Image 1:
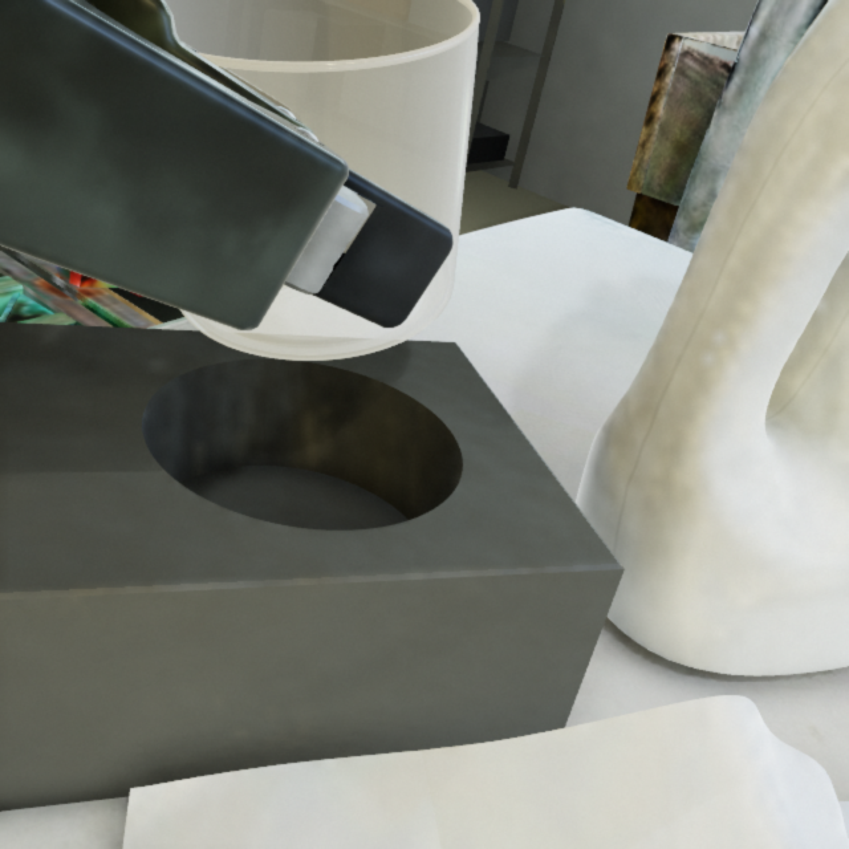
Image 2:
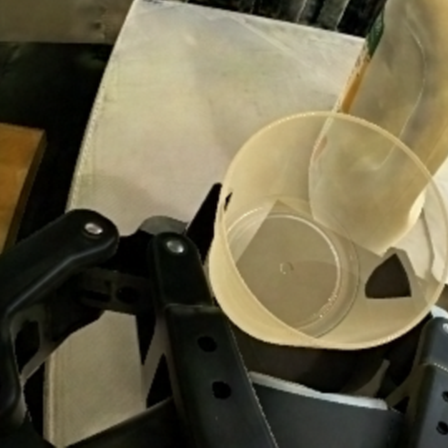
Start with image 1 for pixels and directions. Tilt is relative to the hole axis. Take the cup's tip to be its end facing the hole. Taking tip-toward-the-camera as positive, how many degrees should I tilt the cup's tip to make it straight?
7 degrees
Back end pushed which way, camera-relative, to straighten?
Away from the camera.
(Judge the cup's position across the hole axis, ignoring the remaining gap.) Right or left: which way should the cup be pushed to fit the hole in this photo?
It should be pushed to the right.
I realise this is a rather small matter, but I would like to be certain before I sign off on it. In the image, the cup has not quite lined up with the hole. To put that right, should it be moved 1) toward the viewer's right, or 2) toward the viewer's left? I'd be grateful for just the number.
1
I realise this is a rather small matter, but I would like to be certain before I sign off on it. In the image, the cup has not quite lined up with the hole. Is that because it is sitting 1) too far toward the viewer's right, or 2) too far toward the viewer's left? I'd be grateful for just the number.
2
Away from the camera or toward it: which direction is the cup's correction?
Toward the camera.
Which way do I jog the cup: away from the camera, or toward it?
toward
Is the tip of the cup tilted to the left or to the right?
The tip is tilted to the right.
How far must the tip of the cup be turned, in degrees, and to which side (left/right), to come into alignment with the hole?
10 degrees, left
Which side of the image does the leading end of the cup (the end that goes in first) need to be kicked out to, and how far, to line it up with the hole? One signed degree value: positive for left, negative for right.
10°
